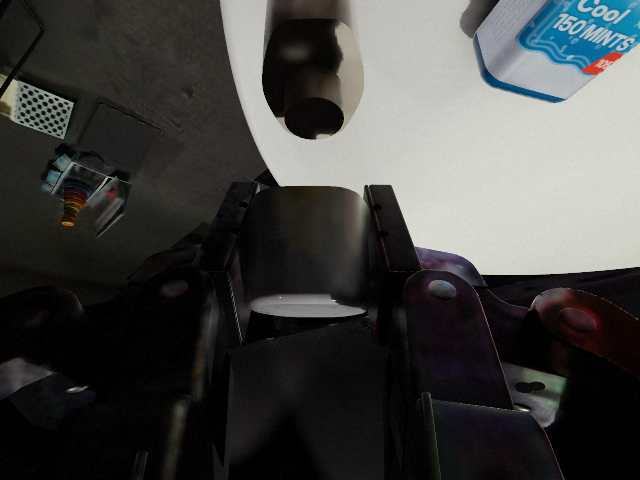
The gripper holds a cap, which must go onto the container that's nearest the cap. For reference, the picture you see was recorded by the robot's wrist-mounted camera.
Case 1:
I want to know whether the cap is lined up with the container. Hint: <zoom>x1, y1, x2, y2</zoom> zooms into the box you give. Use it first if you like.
<zoom>80, 20, 460, 400</zoom>
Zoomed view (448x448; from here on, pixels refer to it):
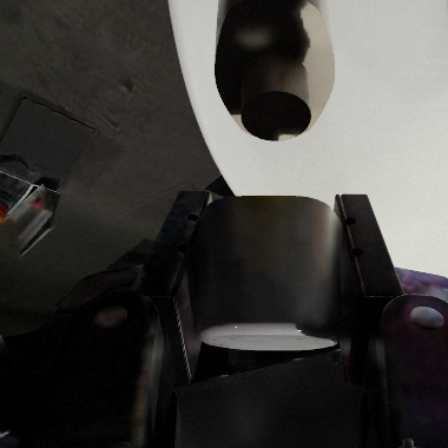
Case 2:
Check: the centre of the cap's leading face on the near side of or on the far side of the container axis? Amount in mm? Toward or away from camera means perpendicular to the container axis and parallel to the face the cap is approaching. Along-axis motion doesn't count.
0.1 mm to the near side
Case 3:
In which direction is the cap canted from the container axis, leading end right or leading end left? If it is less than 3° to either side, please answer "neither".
neither
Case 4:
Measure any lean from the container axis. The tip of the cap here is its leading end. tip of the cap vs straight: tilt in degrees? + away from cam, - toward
-7°
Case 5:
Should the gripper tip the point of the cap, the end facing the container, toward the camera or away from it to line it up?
Away from it
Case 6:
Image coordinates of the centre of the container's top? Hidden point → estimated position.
(276, 118)
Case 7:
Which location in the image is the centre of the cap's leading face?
(271, 238)
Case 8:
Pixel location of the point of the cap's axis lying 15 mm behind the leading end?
(271, 305)
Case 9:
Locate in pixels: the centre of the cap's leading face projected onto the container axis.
(279, 238)
